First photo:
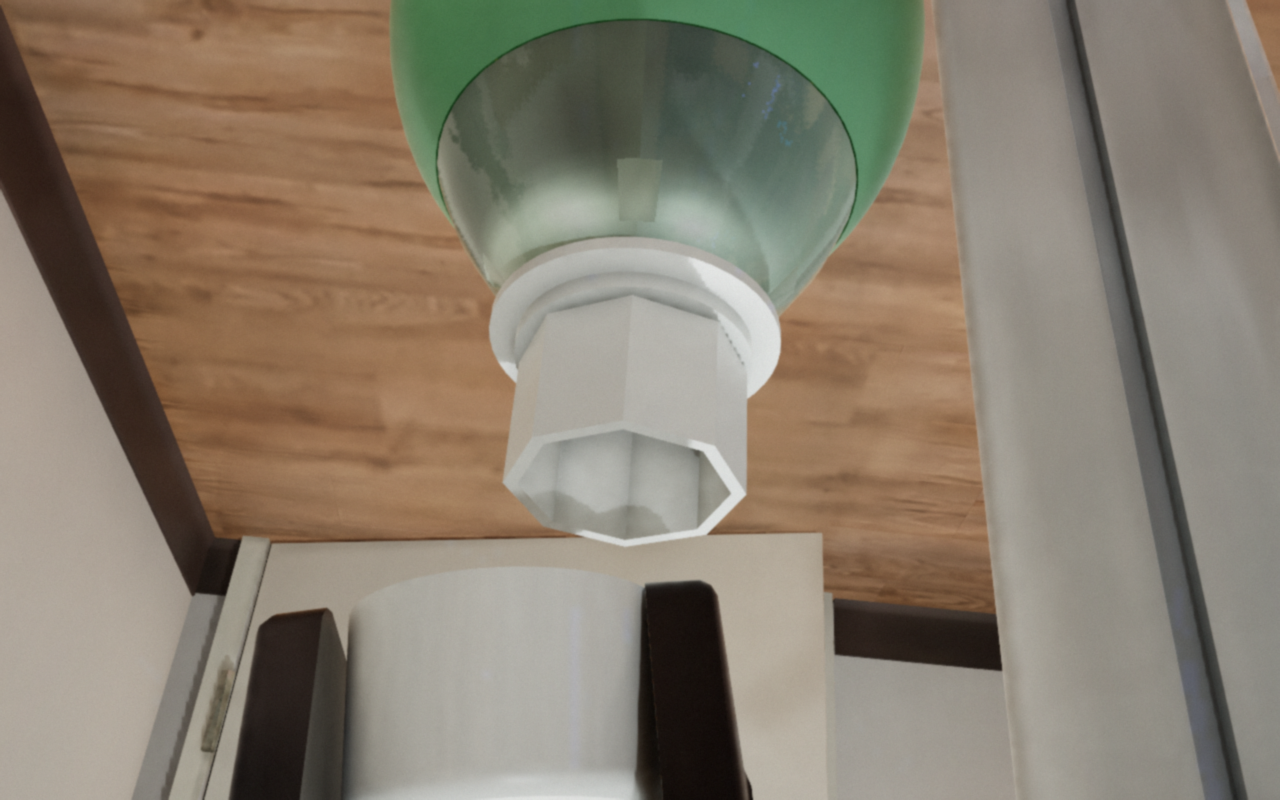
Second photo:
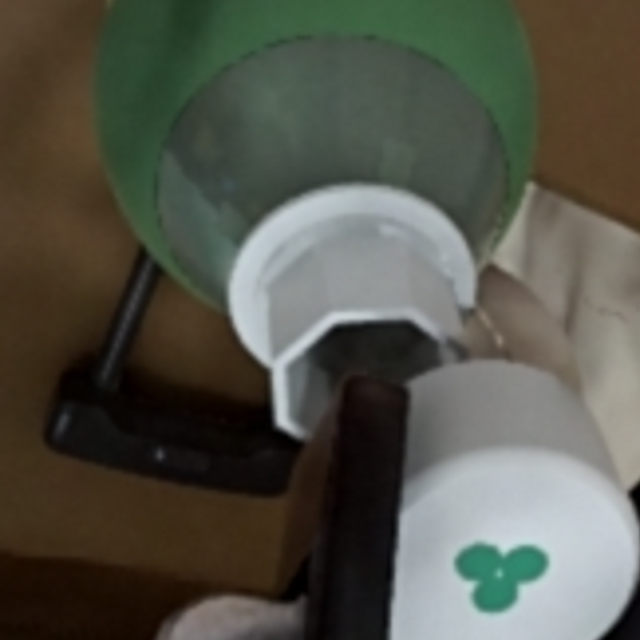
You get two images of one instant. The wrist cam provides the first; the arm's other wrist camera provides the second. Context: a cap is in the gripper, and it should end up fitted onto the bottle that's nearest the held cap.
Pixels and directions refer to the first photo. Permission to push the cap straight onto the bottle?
Not yet. Tilt the cap's back end 8.1° left and 7.5° to the near side, pivoting on its leading end. Move the cap 10.1 mm right and 3.0 mm to the near side. Then guide it straight on.
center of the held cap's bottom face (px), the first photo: [507, 618]
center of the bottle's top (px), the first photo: [624, 489]
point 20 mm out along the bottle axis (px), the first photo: [608, 675]
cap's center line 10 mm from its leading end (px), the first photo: [509, 722]
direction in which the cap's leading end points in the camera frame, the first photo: [-0.06, -0.89, 0.45]
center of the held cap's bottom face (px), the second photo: [477, 474]
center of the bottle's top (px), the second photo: [371, 387]
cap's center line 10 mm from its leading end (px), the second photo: [490, 527]
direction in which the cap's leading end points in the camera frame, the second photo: [-0.16, -0.52, 0.84]
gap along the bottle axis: 14.0 mm
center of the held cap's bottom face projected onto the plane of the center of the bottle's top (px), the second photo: [455, 394]
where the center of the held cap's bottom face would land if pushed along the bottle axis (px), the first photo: [524, 493]

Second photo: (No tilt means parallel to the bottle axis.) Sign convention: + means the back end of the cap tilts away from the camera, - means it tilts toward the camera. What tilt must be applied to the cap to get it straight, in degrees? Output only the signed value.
+11.0

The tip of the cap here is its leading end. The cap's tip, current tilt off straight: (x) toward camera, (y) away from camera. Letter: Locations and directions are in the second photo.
y
